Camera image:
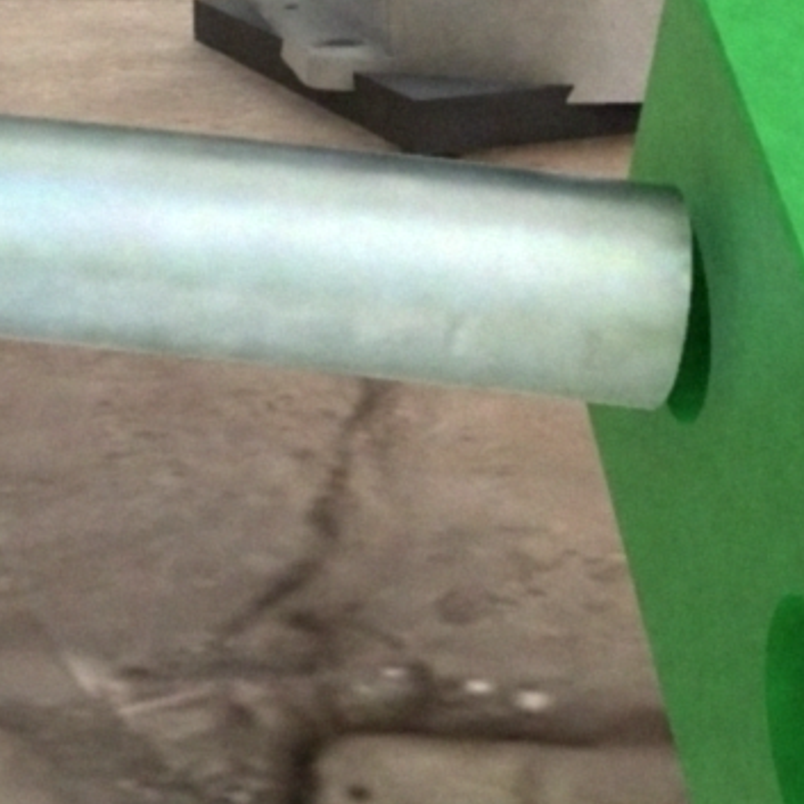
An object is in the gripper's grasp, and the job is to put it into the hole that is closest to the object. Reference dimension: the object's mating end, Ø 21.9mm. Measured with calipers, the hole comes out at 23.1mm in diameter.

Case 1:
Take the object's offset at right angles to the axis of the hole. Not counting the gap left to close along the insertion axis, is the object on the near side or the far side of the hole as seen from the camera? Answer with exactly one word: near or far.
near
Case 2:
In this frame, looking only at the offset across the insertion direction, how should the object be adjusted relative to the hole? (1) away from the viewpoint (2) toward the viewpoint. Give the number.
1
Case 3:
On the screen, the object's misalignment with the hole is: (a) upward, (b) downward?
(a) upward
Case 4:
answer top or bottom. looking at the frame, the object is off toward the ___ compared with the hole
top
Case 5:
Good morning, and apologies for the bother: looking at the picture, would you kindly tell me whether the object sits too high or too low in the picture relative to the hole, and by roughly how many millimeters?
Too high, by 1.1 mm
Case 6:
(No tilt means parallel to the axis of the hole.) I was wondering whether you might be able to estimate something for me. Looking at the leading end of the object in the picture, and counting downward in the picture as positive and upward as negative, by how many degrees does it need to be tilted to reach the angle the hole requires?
-8°
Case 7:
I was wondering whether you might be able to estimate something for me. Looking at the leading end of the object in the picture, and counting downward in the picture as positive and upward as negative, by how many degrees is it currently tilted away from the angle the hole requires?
+8°
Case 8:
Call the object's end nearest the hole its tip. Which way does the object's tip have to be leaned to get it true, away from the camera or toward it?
Away
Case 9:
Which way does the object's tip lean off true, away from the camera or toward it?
Toward
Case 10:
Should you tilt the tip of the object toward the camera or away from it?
away
